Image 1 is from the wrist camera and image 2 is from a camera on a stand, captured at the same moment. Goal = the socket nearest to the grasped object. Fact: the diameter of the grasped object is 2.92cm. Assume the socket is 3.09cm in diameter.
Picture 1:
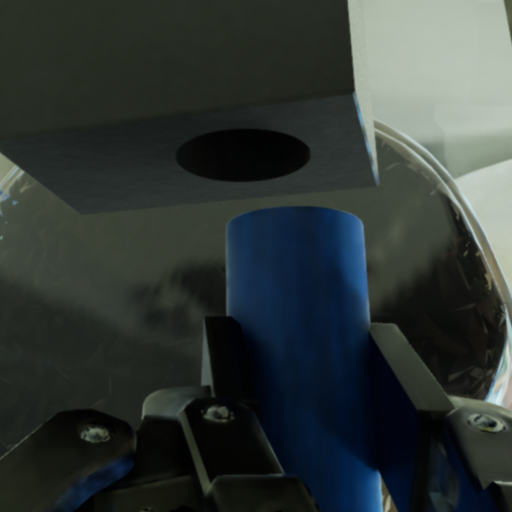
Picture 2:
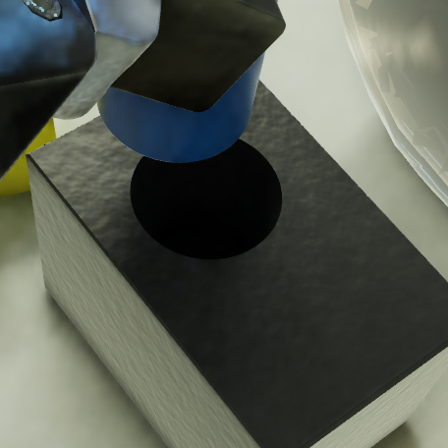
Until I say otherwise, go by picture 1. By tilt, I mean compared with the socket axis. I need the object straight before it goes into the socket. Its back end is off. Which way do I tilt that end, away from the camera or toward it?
Toward the camera.
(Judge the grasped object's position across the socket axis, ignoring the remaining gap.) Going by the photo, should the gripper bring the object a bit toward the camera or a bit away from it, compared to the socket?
A bit away from the camera, 3.3 mm.
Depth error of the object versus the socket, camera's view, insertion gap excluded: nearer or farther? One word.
nearer
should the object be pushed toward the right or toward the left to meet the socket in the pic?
toward the left
